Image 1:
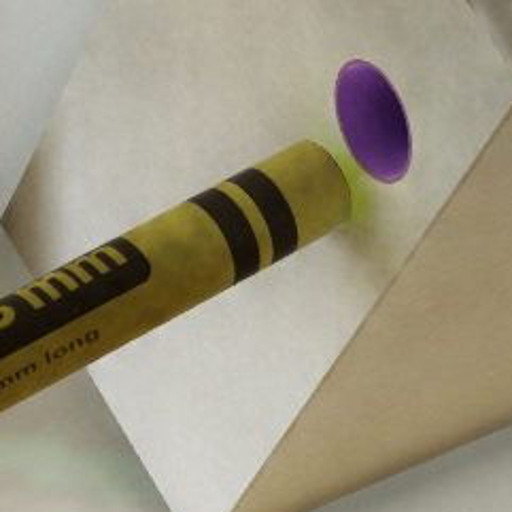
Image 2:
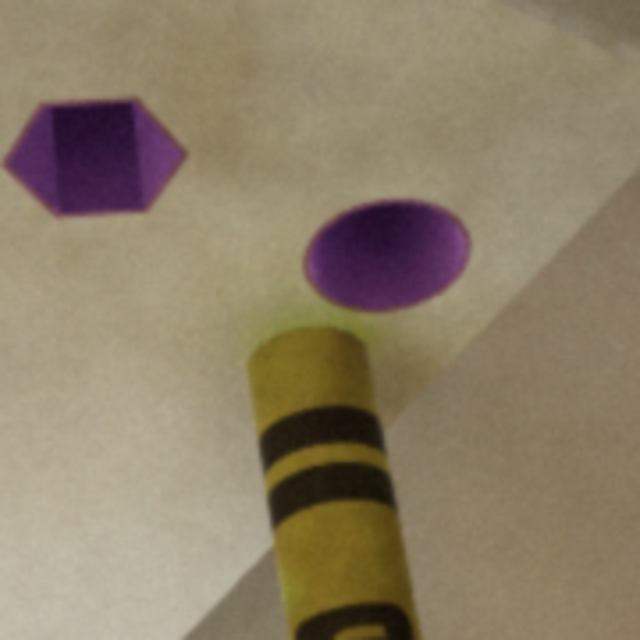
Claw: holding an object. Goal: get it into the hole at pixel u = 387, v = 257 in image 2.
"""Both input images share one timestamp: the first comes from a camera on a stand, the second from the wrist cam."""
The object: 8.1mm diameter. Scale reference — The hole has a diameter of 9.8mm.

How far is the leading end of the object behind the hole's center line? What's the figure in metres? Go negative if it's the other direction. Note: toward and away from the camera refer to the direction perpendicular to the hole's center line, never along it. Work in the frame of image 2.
0.007
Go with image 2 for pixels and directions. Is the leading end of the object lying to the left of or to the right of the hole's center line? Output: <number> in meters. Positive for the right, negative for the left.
-0.006
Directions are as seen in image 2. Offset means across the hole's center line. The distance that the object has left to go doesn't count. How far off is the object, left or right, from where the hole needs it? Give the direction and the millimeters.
6 mm left
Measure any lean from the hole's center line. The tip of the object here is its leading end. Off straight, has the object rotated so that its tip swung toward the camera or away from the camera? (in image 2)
Toward the camera
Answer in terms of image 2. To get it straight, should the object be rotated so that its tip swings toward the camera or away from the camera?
Away from the camera
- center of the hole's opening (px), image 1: (372, 121)
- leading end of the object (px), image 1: (325, 181)
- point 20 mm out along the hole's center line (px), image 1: (172, 194)
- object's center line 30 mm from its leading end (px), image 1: (35, 336)
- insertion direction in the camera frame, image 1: [0.78, -0.37, 0.51]
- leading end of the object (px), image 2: (306, 356)
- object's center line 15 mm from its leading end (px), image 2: (342, 561)
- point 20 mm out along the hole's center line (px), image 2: (435, 522)
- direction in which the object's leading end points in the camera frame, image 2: [-0.18, -0.91, 0.38]
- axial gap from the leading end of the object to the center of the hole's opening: 0.001 m
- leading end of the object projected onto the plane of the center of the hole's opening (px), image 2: (305, 345)
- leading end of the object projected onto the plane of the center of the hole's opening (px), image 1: (333, 178)
